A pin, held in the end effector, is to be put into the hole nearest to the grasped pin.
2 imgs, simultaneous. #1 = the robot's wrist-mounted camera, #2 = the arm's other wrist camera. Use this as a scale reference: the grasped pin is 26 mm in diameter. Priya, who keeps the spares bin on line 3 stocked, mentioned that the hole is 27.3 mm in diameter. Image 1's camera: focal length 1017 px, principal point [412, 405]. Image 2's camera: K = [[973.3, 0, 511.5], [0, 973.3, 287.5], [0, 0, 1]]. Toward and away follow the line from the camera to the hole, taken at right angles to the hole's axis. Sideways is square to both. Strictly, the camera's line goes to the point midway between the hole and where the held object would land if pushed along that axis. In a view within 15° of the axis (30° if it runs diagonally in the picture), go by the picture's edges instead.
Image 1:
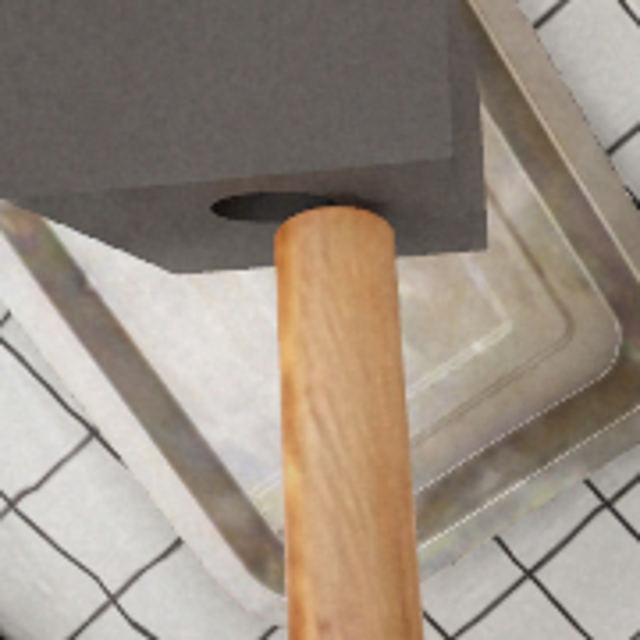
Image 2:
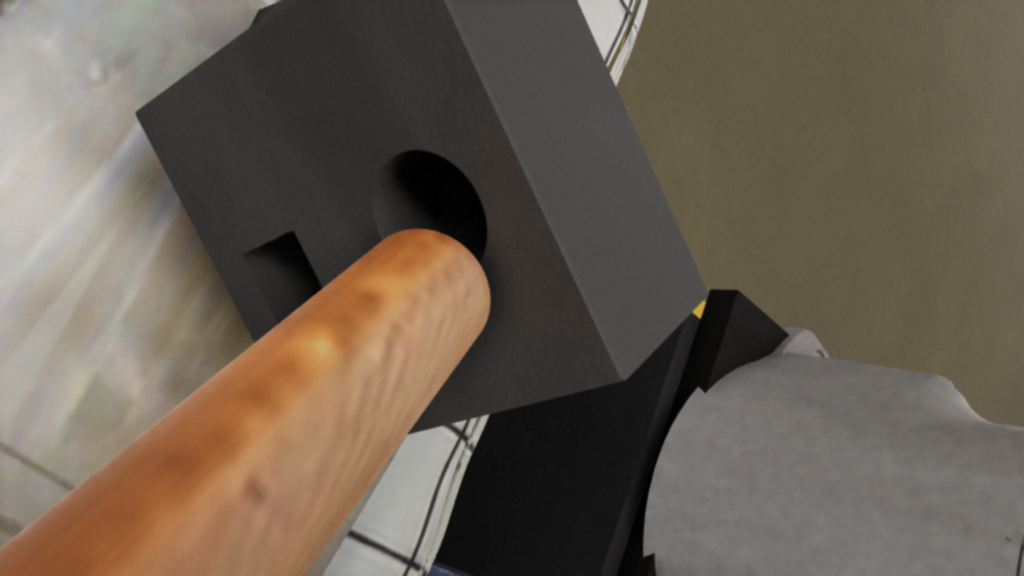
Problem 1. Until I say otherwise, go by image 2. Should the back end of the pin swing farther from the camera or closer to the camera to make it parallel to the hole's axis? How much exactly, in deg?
Farther, 17.1°
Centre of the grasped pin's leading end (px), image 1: [334, 235]
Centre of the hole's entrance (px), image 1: [274, 208]
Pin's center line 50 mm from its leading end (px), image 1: [346, 453]
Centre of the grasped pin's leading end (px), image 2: [426, 292]
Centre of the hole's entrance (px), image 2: [427, 218]
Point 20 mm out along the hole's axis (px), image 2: [362, 253]
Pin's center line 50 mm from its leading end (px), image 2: [318, 406]
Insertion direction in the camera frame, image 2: [0.52, -0.36, 0.78]
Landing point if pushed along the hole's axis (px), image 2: [446, 279]
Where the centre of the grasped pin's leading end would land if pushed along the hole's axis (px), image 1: [333, 206]
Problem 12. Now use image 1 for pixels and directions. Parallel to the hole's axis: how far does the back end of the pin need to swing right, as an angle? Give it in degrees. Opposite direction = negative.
0.2
